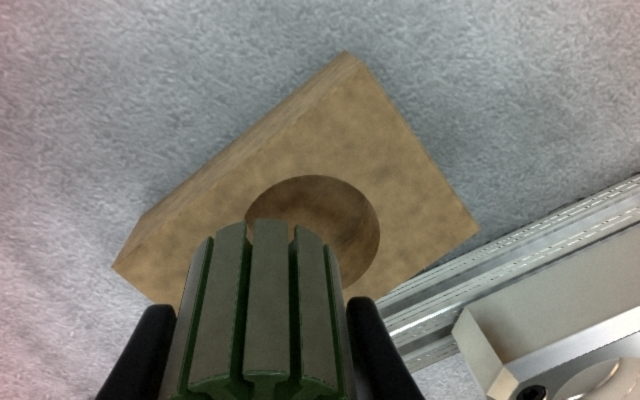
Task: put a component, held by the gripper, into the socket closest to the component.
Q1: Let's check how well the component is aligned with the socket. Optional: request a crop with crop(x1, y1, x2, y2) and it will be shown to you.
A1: crop(90, 50, 440, 400)
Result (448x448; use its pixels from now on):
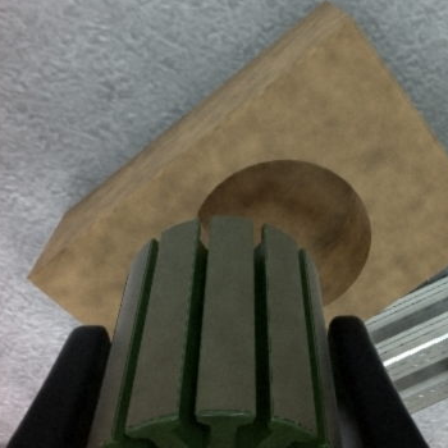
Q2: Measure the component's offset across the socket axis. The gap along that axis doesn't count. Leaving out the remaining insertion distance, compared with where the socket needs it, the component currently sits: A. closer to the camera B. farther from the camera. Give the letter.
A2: A
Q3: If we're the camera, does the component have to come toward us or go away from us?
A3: away from us
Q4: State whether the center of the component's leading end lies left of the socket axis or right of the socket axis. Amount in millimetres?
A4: 13.9 mm left
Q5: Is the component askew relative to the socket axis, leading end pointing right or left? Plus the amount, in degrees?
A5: 2.5 degrees right
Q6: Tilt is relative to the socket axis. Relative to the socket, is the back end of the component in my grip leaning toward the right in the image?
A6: No
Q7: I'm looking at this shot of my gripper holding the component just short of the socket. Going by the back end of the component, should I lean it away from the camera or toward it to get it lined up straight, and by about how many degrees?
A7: Toward the camera, 11.3°
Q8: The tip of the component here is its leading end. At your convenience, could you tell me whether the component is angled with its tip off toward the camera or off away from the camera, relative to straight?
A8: Toward
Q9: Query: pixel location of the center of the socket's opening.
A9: (282, 244)
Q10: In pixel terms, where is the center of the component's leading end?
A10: (224, 289)
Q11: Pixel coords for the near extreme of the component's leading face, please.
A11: (214, 214)
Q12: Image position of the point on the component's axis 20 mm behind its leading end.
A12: (221, 368)
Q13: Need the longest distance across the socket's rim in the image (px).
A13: 181
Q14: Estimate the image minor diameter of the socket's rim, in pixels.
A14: 157
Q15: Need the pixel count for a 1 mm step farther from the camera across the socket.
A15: 3.5
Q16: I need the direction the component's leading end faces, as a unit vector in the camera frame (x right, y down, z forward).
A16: [-0.07, -0.58, 0.81]
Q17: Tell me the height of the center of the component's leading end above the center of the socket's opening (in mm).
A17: 20.6
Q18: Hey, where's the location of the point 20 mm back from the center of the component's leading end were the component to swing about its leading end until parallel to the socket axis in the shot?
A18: (223, 352)
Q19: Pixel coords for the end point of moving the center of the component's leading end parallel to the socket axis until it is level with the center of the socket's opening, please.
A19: (225, 241)
